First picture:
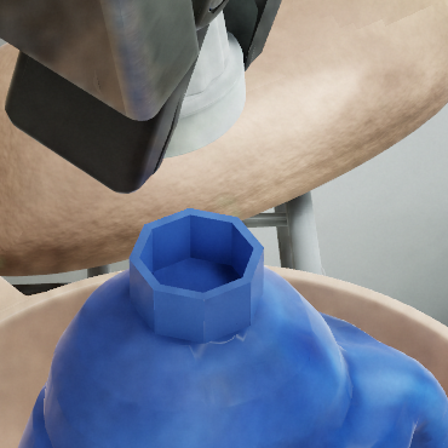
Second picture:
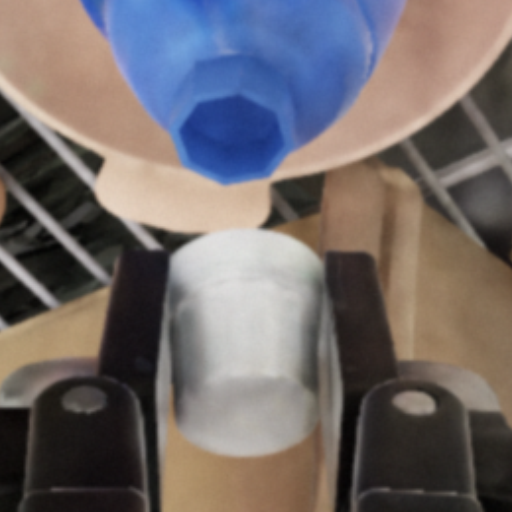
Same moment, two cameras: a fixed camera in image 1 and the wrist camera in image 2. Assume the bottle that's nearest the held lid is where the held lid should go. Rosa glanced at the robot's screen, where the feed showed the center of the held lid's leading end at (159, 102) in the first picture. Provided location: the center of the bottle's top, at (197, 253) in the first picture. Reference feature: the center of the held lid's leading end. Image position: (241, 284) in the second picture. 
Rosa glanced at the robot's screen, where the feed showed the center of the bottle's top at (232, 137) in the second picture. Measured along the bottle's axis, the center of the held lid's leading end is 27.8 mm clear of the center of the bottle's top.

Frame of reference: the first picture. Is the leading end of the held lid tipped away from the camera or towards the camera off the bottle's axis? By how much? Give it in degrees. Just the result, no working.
away, 1°

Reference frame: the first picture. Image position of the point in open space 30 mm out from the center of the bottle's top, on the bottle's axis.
(195, 89)

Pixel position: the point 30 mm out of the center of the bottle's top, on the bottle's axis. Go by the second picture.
(222, 273)

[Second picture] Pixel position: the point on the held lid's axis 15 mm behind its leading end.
(245, 369)

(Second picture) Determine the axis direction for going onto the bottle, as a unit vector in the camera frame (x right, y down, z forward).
[0.04, -0.72, 0.69]

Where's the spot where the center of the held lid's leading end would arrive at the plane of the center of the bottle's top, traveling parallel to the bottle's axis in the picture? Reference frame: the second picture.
(248, 159)

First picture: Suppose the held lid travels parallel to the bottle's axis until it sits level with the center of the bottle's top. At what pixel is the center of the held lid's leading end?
(162, 253)

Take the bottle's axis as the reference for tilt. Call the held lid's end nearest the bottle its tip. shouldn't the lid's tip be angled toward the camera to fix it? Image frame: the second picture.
no

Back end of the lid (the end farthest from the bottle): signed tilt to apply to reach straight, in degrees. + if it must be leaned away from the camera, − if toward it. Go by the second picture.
-5°
